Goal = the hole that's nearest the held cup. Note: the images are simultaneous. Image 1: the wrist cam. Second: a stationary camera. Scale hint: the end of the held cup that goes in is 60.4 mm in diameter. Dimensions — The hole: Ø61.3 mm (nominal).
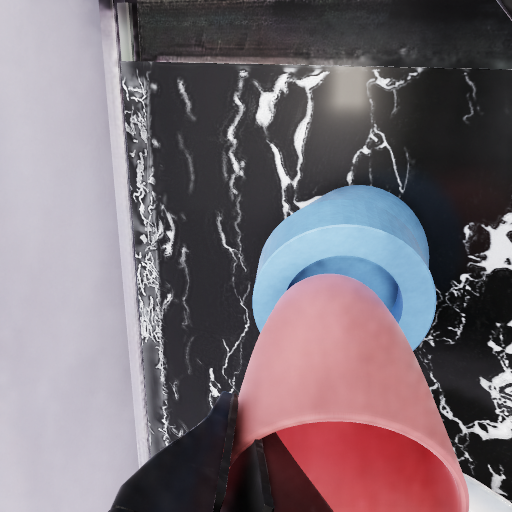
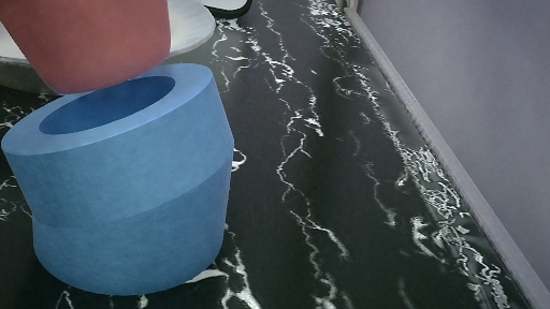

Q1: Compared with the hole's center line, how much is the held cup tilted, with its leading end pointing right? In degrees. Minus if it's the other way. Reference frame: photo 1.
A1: 0
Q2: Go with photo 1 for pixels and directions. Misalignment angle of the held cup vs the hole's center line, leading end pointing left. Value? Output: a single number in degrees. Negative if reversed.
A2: 0
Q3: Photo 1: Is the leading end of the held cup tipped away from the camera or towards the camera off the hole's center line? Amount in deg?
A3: 0°
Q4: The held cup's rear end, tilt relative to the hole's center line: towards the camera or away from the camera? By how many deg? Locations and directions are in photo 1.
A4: 0°
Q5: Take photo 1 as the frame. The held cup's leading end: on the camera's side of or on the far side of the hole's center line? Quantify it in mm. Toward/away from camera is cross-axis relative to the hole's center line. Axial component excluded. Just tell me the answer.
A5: 3.6 mm to the camera's side
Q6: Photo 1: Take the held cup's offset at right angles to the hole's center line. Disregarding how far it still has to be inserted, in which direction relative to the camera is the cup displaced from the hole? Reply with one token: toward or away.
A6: toward
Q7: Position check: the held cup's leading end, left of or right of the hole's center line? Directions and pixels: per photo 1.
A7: left
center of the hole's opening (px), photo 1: (342, 307)
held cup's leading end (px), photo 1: (328, 316)
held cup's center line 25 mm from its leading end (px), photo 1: (330, 347)
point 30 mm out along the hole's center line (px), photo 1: (345, 343)
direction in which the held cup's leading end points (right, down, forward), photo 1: [0.10, -0.46, 0.88]
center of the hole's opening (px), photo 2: (107, 103)
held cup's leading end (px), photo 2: (113, 72)
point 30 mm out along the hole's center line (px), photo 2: (82, 37)
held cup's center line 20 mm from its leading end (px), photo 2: (96, 27)
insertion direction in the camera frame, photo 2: [0.26, 0.88, 0.38]
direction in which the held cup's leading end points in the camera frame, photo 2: [0.26, 0.88, 0.38]
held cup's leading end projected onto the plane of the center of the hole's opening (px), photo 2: (123, 100)
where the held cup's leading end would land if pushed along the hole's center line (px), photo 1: (328, 302)
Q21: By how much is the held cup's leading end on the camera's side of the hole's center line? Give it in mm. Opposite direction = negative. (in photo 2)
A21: 4.3
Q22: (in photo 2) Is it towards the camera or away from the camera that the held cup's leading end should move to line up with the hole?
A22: away
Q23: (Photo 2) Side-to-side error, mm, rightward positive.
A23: 6.7 mm
